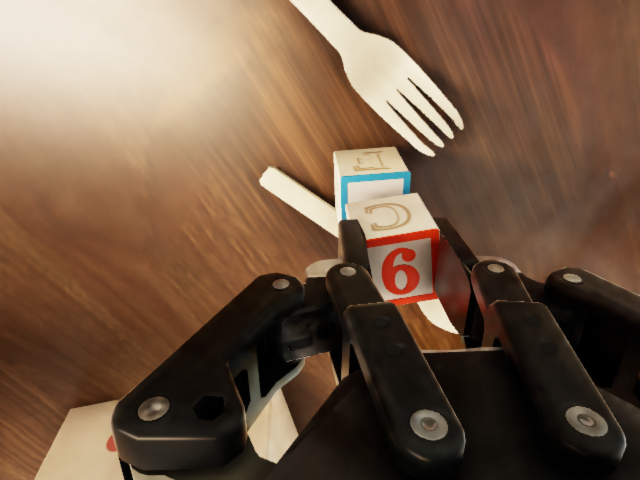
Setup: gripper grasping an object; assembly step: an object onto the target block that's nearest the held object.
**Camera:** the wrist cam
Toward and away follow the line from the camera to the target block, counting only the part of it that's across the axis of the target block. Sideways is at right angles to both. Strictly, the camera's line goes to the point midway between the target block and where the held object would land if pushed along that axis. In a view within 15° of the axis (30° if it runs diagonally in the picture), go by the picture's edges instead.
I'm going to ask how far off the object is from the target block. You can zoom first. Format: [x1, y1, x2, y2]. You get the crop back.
[300, 140, 460, 300]
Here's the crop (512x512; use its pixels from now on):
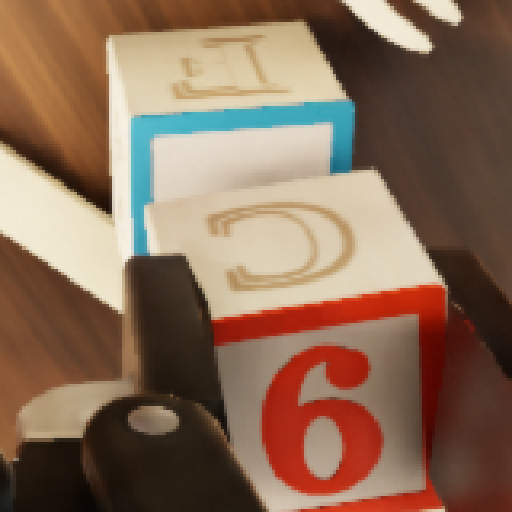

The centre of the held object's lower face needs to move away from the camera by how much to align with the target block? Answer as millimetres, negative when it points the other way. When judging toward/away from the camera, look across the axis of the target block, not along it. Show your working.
Leading end at (269, 288), target block at (239, 211)
Gap along the axis ≈ 10.5 mm
Pushed straight on, it lands at (256, 250)
Its miss has a component of 42.7 px further from the camera
Scale that way ≈ 6.71 px/mm
Offset = 42.7 / 6.71 = 6.4 mm
So: -6.4

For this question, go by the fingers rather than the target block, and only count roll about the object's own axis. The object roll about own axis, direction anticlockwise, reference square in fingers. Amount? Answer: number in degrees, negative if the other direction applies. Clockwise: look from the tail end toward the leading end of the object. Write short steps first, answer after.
Across its leading end, its midline runs from (157, 305) to (382, 271)
Square in the fingers, that would run from (156, 289) to (381, 287)
So it's rolled about 9° anticlockwise
So: 9

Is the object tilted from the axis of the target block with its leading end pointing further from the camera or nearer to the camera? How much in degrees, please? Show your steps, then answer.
Leading end at (269, 288)
30 mm back along its center line: (311, 422)
If it were straight, that would be at (315, 421)
The difference has a component of 0.3 px further from the camera
At about 7.51 px/mm, that's 0.3 / 7.51 = 0.0 mm
Its tail end leans asin(0.0 / 30) = 0° that way
So: 0°

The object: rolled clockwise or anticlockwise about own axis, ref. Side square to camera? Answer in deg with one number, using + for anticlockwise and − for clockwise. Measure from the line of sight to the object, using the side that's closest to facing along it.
-10

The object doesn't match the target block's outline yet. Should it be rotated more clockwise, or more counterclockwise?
It should be rotated more clockwise.

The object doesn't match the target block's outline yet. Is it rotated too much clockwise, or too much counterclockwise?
It's rotated too much counterclockwise.
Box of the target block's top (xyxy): [122, 100, 355, 313]
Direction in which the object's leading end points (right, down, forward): [-0.03, -0.50, 0.86]
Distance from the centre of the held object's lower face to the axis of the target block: 6.4 mm
